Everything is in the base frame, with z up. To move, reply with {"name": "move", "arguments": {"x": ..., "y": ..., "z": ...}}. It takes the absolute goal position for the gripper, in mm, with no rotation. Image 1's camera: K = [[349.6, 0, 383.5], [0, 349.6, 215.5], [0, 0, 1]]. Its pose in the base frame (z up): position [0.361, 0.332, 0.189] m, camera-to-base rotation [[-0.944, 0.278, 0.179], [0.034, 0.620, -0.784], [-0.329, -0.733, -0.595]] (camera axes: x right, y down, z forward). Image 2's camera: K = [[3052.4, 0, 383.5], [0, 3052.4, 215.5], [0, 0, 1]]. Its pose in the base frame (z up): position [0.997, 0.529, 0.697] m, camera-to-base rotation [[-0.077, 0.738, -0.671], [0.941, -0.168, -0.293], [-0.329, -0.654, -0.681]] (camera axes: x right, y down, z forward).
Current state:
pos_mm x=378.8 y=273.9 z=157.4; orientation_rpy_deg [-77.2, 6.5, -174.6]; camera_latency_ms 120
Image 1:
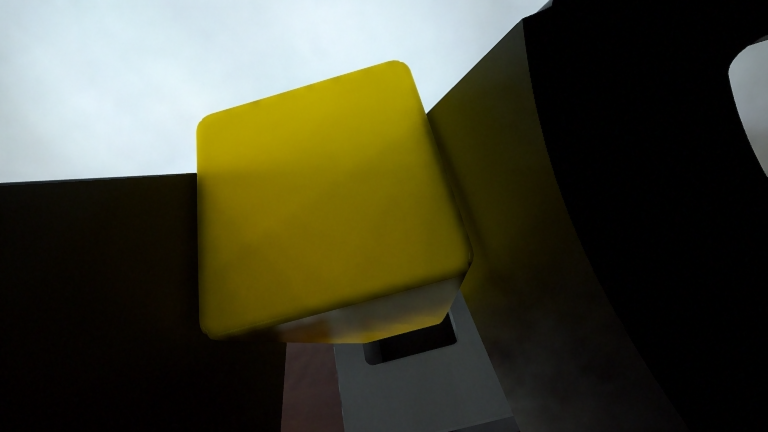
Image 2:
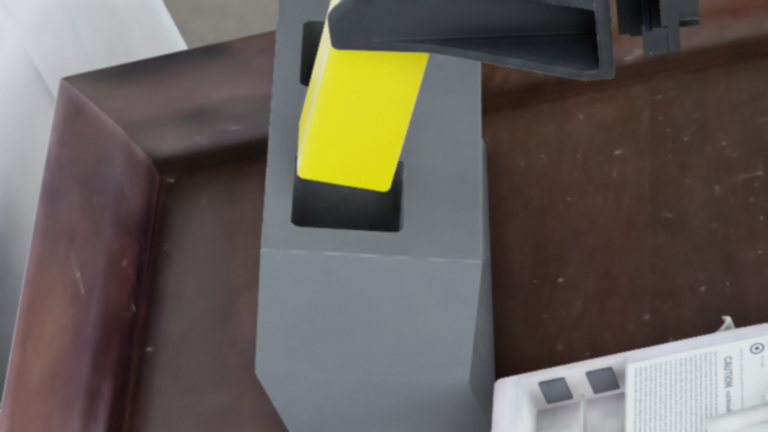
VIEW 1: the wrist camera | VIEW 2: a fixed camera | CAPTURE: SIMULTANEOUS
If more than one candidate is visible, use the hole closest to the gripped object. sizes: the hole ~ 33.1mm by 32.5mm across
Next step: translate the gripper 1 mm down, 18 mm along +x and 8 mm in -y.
{"name": "move", "arguments": {"x": 396.8, "y": 265.9, "z": 156.4}}
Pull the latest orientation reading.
[-77.2, 6.5, -174.6]
